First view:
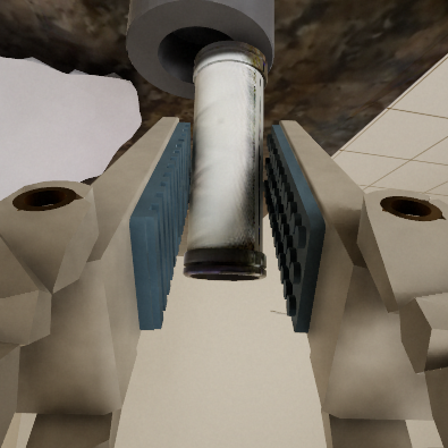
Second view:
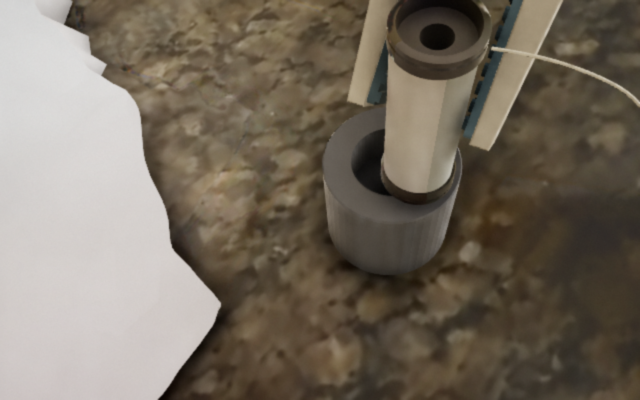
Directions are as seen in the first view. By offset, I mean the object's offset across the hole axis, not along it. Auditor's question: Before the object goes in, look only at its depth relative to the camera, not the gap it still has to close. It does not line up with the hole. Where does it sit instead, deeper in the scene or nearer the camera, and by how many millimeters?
Deeper in the scene, 1.1 mm
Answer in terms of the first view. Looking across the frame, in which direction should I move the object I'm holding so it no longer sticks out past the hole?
To the left.
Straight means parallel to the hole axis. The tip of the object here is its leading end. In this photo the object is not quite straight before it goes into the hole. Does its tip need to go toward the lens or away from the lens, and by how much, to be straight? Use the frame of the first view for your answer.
Away from the lens, 2°
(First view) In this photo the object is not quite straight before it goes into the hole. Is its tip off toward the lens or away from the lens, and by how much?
Toward the lens, 2°
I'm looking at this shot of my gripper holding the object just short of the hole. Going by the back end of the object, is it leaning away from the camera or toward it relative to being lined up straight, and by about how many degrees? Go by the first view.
Away from the camera, 2°
